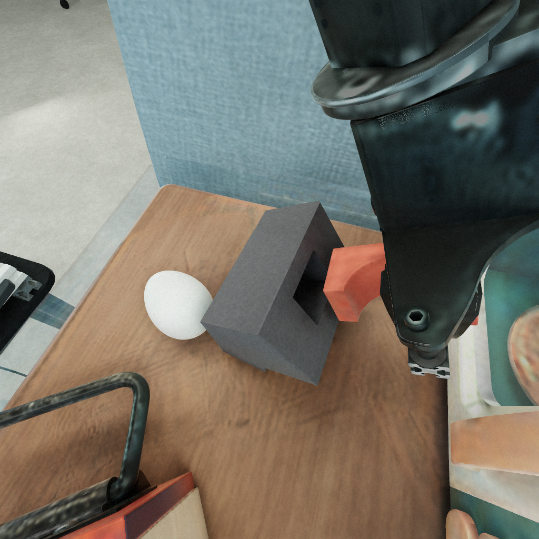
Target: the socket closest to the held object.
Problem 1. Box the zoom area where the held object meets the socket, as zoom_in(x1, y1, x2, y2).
zoom_in(270, 210, 430, 370)
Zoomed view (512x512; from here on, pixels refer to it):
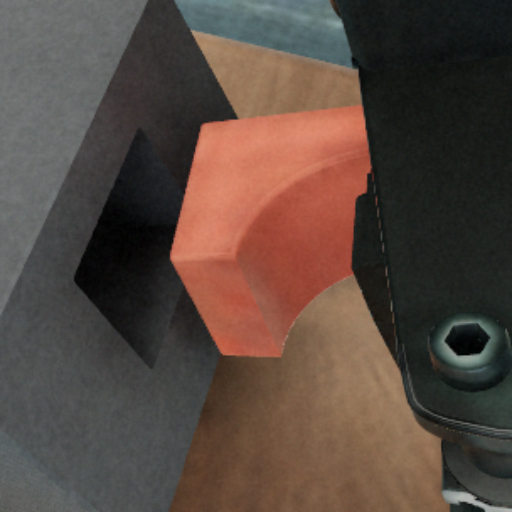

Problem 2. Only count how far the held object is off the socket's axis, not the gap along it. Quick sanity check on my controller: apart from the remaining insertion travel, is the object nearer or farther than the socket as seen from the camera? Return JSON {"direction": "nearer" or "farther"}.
{"direction": "farther"}

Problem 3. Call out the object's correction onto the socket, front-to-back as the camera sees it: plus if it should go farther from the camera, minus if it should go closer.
-9.5 mm

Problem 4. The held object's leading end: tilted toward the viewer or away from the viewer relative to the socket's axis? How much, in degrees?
Toward, 8.3 deg

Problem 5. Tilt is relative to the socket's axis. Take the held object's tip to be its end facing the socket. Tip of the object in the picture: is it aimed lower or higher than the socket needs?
lower

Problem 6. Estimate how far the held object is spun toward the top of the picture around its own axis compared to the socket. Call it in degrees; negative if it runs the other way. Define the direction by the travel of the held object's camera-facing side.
3.5

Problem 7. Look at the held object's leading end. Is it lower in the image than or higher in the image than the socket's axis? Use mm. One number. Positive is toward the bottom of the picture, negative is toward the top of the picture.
-2.4
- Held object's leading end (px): (210, 239)
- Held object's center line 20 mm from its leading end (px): (335, 234)
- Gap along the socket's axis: 6.7 mm
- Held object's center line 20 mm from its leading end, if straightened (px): (329, 245)
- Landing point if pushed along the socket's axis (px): (175, 237)
